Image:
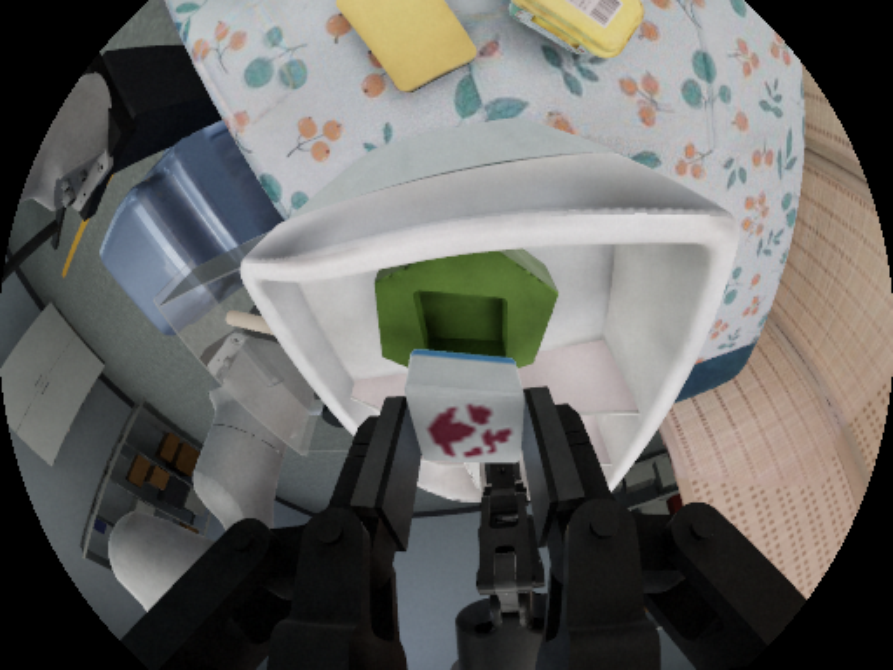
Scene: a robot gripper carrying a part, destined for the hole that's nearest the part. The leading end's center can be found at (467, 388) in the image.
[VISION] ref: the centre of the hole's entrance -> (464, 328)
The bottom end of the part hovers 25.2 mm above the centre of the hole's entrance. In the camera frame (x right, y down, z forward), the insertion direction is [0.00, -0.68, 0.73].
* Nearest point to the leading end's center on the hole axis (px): (467, 382)

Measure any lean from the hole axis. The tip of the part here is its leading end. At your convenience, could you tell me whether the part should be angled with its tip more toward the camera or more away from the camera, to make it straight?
Toward

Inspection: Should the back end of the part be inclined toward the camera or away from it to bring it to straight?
The back end should be inclined 12° away from the camera.

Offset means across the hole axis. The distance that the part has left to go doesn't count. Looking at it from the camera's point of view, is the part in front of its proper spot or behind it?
behind

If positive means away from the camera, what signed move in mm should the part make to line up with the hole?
-3 mm
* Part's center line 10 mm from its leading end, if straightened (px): (468, 415)
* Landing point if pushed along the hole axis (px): (464, 334)
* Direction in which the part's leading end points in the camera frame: [0.02, -0.52, 0.86]
